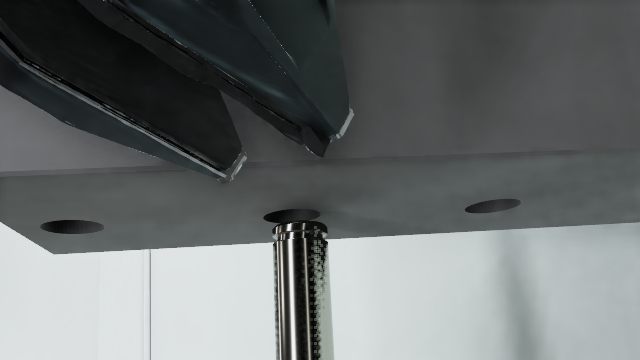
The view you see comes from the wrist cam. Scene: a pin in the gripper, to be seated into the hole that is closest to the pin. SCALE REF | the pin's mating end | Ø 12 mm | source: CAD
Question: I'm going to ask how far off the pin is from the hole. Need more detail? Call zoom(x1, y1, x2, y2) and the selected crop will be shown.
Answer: zoom(200, 120, 440, 360)
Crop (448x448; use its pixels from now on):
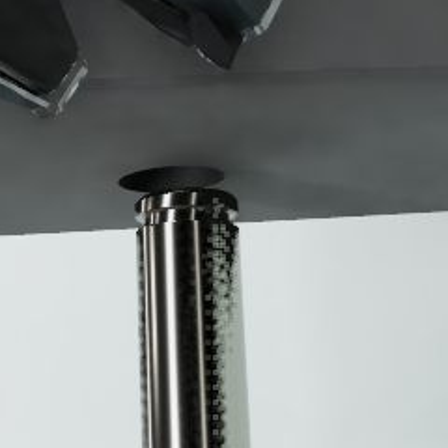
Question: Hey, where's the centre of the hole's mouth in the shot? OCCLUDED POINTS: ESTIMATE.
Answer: (172, 179)
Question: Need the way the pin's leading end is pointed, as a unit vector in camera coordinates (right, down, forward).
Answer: [-0.05, -0.95, 0.30]
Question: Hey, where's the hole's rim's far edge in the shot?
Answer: (173, 192)
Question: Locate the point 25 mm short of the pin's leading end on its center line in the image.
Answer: (195, 420)
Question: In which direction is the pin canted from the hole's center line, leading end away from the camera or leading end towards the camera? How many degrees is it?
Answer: 0°
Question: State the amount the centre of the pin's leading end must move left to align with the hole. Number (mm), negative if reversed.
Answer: 2
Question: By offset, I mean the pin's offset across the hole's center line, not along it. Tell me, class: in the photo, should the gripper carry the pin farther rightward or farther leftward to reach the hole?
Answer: It should carry it farther leftward.
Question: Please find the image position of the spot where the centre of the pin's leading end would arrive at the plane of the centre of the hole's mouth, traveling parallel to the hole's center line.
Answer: (184, 175)
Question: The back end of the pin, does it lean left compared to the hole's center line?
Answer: yes
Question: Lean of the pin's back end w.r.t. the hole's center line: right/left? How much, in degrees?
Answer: left, 2°
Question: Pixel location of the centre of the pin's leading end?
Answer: (186, 198)
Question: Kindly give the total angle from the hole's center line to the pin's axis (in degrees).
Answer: 2°
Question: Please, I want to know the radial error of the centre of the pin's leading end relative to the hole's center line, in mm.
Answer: 2 mm
